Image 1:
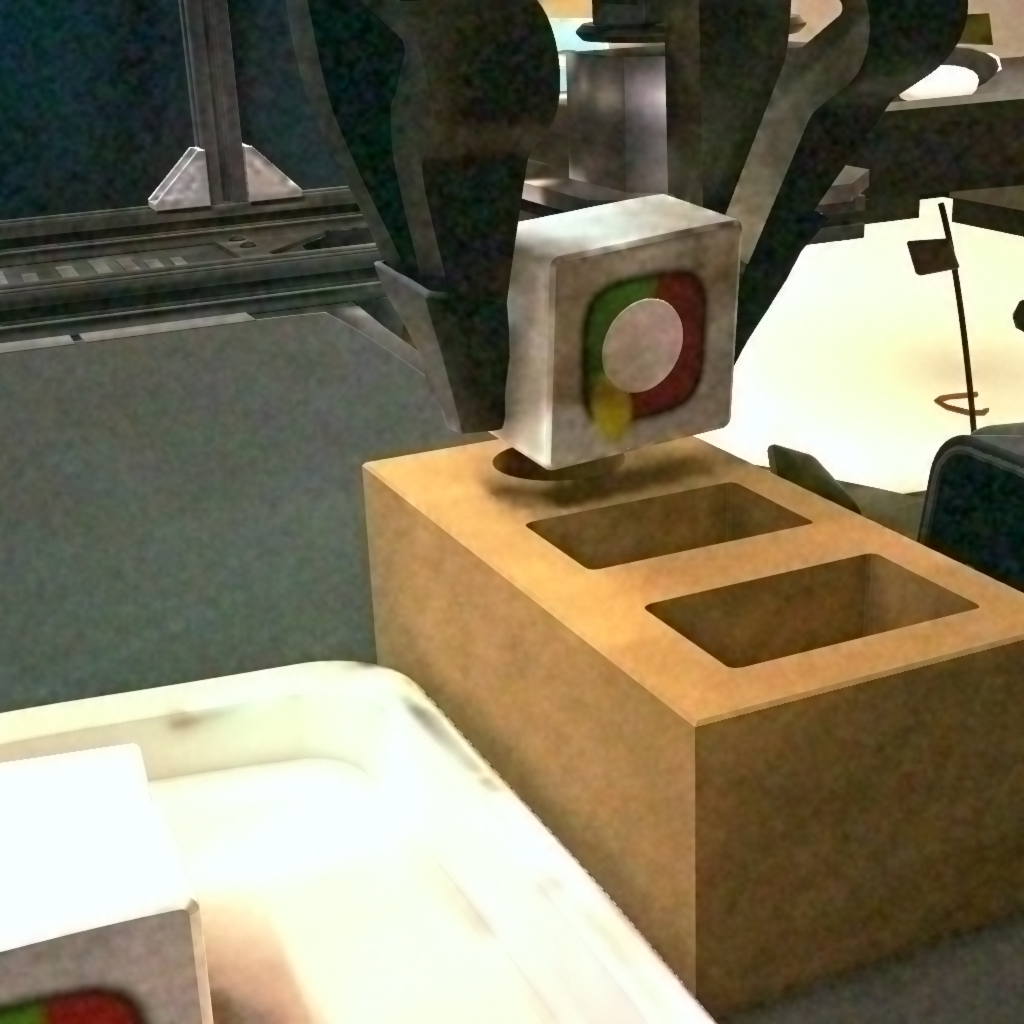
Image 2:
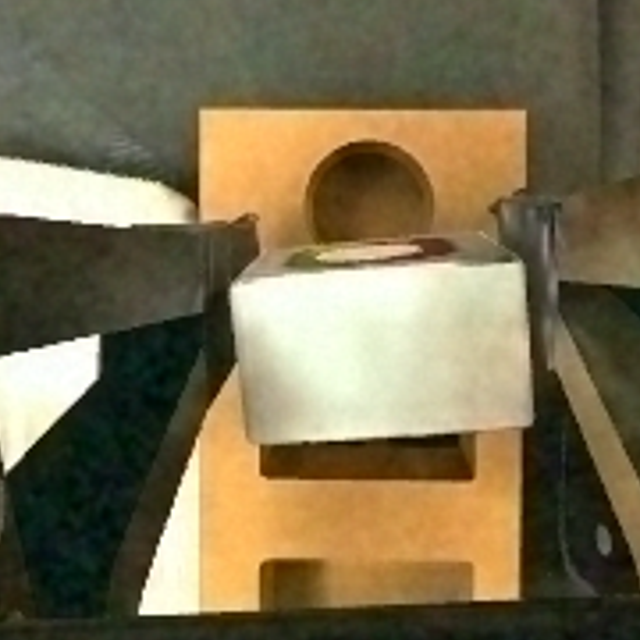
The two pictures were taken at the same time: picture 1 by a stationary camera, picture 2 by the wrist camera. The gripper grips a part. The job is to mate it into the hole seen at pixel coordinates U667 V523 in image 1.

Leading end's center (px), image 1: (607, 430)
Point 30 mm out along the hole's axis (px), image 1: (665, 340)
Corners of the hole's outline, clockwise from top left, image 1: (521, 523), (733, 481), (815, 522), (590, 571)
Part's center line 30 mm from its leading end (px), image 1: (609, 259)
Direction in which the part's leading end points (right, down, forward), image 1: [0.01, 0.91, 0.42]
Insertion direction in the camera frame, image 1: [0.04, 0.94, 0.34]
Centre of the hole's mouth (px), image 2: (367, 416)
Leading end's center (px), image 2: (377, 299)
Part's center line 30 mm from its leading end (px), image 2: (378, 343)
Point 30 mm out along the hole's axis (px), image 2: (368, 468)
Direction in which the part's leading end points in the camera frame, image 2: [0.02, -0.13, 0.99]
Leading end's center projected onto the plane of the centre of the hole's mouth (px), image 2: (376, 294)
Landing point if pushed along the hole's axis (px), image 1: (608, 482)
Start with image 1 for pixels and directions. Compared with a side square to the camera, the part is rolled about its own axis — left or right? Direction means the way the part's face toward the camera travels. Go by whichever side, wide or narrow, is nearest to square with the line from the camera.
Right
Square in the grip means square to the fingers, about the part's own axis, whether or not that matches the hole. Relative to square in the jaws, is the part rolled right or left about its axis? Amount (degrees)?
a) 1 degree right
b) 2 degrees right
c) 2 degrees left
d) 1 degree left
b
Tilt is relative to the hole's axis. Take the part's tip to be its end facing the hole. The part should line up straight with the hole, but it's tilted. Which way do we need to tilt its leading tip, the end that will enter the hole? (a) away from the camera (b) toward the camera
b
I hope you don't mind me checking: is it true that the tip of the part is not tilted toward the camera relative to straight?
Yes
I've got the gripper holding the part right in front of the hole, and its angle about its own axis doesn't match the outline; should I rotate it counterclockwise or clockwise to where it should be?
Rotate it 5° clockwise.
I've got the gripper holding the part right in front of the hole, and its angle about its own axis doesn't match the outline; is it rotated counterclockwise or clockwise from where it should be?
It's rotated 5° counterclockwise from where it should be.
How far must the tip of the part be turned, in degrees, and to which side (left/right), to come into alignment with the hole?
2 degrees, right
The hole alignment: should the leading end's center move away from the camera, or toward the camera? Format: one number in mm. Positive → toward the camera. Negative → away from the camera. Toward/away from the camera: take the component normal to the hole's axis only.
+20.6
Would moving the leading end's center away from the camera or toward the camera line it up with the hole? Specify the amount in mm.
Toward, 20.6 mm
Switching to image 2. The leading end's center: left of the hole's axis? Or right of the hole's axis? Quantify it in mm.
Right, 1.6 mm
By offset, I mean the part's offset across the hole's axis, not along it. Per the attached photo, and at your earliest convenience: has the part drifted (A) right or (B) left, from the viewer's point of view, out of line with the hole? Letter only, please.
A
